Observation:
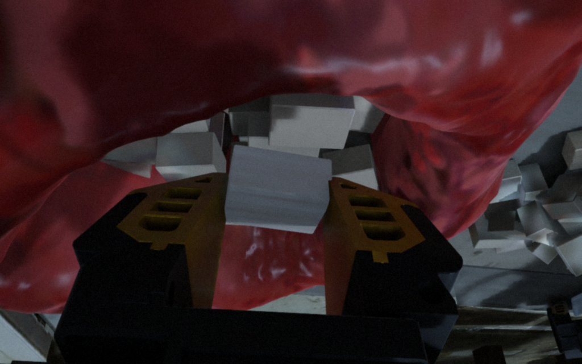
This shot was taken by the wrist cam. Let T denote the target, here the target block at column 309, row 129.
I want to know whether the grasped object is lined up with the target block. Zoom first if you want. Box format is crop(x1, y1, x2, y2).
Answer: crop(120, 0, 370, 250)
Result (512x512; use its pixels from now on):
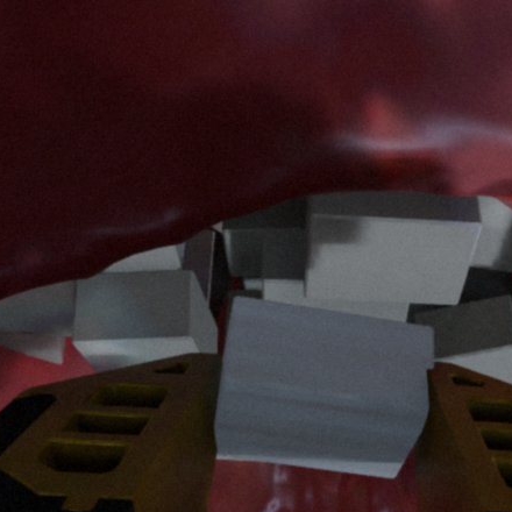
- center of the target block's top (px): (389, 264)
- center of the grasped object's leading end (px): (321, 351)
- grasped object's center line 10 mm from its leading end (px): (318, 397)
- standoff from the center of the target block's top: 32 mm
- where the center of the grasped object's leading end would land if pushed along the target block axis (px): (321, 225)
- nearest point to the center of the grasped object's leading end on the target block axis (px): (396, 387)

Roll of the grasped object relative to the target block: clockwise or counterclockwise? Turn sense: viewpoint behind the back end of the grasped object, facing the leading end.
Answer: clockwise

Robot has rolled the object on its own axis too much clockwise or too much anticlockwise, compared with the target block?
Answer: clockwise

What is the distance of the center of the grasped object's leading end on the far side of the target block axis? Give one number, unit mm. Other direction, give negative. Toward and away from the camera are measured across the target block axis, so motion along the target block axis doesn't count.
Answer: -13

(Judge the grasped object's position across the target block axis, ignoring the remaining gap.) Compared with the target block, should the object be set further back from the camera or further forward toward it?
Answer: Further back

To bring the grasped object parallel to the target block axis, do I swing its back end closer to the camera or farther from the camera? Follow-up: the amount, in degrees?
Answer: 1° closer

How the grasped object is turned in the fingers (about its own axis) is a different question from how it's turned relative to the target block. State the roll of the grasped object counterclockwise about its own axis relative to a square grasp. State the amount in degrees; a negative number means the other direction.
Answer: -9

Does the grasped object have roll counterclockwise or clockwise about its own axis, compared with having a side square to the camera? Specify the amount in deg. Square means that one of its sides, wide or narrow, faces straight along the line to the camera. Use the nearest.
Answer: 9° clockwise

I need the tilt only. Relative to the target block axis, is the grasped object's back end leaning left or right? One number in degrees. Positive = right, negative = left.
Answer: -3

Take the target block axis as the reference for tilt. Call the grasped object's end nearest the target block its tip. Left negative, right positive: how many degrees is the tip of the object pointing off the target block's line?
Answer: 3°
